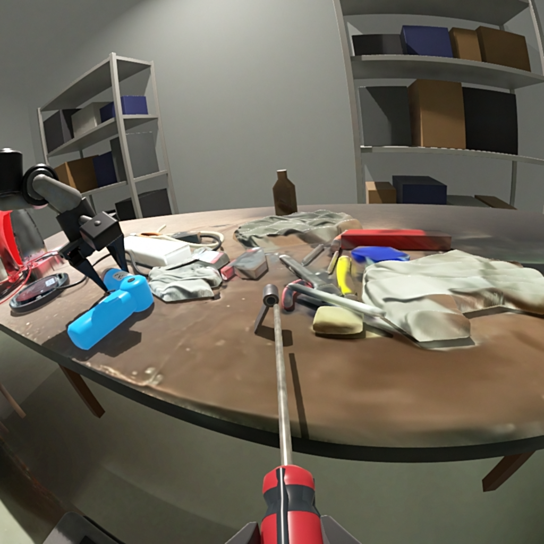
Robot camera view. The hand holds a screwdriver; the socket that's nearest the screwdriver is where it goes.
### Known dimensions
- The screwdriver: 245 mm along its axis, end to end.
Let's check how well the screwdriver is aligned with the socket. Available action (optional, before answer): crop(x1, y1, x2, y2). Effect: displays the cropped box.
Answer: crop(220, 250, 320, 350)
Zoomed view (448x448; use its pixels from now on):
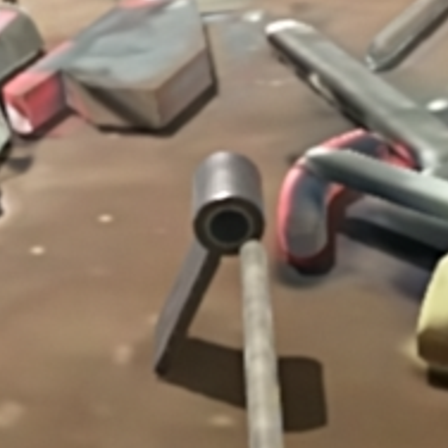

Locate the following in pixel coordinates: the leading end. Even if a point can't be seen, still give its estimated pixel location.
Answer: (253, 252)

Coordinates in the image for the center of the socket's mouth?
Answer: (229, 226)

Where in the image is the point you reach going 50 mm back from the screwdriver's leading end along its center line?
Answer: (261, 376)

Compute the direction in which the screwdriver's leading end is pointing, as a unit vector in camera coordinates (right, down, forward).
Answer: [-0.01, -0.31, 0.95]

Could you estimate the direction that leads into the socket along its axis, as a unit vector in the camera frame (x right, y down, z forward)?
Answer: [-0.03, -0.42, 0.91]

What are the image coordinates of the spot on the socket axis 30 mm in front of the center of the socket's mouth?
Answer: (232, 305)

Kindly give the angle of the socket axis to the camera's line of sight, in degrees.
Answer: 31 degrees

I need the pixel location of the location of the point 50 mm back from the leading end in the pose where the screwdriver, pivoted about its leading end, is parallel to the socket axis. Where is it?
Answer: (264, 406)

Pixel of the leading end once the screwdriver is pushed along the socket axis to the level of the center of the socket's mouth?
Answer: (250, 218)

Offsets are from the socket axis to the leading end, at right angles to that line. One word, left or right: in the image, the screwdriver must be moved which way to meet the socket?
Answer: left

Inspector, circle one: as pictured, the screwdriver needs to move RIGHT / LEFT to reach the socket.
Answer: Left

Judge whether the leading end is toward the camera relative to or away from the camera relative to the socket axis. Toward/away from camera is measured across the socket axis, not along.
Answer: toward

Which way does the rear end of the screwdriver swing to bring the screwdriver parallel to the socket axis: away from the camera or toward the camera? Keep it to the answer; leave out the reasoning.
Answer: away

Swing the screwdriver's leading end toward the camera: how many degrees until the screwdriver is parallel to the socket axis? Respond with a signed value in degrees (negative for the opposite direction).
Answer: 7
